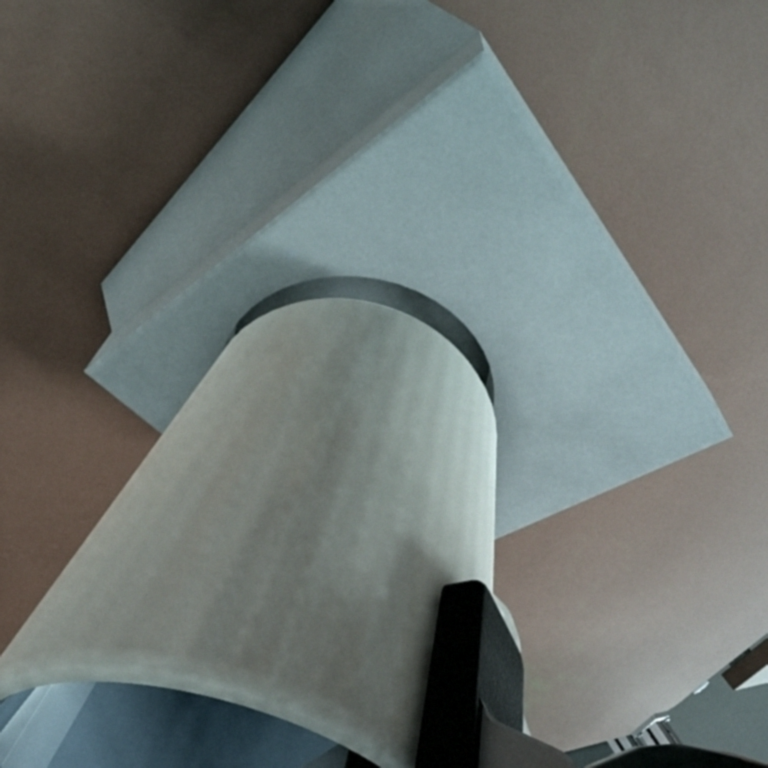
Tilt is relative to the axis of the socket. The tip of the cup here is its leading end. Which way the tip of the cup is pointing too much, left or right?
It points too much to the right.
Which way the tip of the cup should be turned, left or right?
It should be turned to the left.
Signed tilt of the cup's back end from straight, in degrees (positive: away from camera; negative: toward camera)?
-2°
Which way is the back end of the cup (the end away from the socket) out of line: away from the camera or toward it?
Toward it
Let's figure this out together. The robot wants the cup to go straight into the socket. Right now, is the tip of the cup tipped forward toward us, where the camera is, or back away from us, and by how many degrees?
Back away from us, 2 degrees.
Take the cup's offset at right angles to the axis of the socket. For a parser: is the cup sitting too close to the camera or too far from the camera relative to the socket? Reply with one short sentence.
It is too close to the camera.
